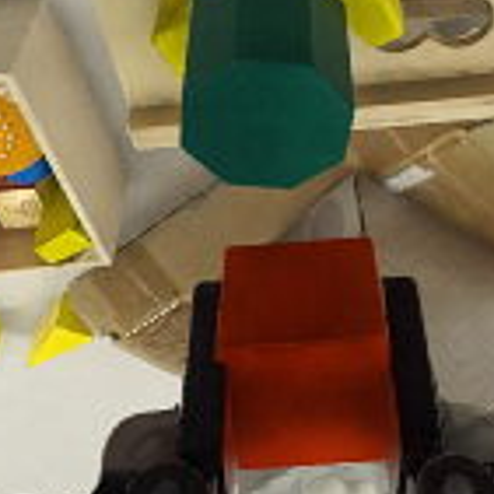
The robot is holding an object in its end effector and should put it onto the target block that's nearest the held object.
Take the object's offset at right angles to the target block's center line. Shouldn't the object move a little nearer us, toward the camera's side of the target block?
Yes
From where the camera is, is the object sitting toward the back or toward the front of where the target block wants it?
back
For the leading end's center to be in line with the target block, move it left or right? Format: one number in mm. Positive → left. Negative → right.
8.6
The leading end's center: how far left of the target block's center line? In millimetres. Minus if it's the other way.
-8.6
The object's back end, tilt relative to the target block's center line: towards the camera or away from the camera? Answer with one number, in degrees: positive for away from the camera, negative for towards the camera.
-14
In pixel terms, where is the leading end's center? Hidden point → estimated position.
[304, 299]
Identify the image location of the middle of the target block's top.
[266, 131]
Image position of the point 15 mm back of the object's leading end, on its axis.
[306, 352]
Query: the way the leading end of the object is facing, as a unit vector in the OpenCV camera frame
[-0.01, -0.50, 0.86]
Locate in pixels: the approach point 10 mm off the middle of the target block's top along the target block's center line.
[264, 163]
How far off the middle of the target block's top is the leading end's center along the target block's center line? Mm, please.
35.4 mm
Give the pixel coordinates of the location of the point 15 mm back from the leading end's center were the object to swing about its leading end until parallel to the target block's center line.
[305, 365]
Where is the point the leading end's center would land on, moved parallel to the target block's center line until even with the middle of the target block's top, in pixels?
[303, 172]
